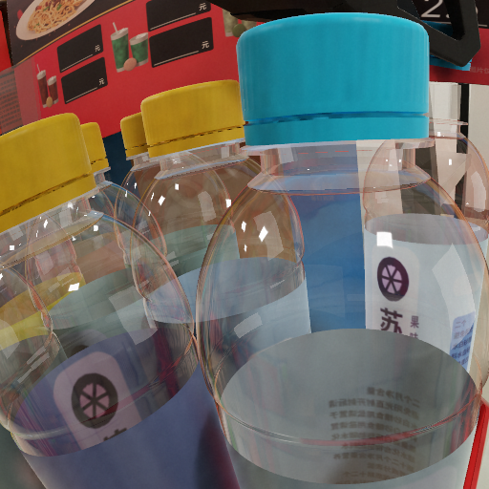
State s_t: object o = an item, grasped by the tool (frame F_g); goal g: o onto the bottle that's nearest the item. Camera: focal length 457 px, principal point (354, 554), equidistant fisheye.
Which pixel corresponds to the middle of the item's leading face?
(434, 63)
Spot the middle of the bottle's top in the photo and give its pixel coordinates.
(431, 83)
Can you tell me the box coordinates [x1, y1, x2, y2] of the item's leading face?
[399, 57, 469, 70]
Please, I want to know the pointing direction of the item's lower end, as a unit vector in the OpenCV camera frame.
[-0.09, 0.38, 0.92]
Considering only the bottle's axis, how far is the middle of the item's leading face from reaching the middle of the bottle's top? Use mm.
10.6 mm
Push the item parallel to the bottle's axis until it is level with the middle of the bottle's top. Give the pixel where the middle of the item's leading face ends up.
(434, 83)
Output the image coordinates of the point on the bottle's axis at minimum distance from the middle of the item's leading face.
(432, 61)
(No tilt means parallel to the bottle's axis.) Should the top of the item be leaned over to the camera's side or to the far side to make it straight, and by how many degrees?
To the far side, 10 degrees.
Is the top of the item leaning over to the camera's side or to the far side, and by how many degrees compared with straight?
To the camera's side, 10 degrees.
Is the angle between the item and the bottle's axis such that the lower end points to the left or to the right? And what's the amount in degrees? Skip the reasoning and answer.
8 degrees left
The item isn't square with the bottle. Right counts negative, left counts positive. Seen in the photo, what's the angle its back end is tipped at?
-8°
